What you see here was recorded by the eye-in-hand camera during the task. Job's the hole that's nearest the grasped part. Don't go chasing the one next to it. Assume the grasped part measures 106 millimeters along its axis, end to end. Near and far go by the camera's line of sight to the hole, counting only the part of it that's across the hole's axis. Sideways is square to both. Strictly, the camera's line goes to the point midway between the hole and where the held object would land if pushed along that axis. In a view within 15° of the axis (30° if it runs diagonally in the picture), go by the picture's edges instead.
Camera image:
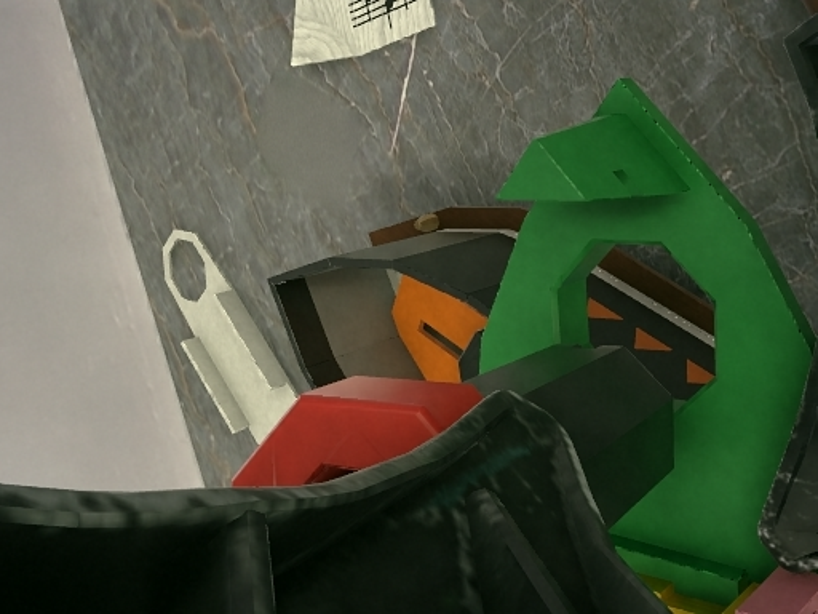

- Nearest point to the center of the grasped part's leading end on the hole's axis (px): [603, 343]
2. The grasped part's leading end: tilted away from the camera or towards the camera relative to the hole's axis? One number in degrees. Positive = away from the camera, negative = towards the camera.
13
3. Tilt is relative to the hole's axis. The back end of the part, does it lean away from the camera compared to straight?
No
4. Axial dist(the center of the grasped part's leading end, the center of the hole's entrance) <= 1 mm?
No
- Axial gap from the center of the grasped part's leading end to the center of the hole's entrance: 12.7 mm
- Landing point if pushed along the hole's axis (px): [623, 408]
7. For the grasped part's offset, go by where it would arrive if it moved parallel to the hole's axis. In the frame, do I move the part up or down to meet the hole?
up
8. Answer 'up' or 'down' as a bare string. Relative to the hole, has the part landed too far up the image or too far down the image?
down
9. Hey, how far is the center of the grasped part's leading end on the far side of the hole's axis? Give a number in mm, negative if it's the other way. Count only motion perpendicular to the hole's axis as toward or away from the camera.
12.9
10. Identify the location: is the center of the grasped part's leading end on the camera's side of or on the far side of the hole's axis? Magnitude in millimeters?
12.9 mm to the far side
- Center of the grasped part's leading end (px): [597, 422]
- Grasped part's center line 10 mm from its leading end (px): [582, 431]
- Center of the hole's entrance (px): [629, 332]
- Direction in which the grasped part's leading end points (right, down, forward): [0.52, -0.13, 0.85]
